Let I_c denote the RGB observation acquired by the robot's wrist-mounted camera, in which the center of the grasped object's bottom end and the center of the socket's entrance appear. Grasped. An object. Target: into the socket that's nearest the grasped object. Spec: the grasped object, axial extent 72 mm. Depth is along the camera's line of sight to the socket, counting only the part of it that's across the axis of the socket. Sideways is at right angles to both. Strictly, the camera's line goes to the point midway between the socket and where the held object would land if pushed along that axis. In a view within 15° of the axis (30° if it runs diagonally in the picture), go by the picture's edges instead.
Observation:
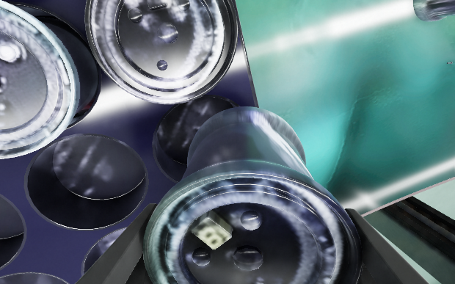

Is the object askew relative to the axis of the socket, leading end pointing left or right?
right
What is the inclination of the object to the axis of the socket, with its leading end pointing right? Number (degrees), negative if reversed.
18
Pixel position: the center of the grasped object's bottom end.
(245, 158)
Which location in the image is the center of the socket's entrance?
(205, 143)
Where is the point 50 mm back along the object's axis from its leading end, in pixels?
(246, 216)
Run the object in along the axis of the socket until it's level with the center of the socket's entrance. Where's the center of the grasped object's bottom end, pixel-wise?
(231, 140)
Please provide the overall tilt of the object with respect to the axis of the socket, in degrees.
19 degrees
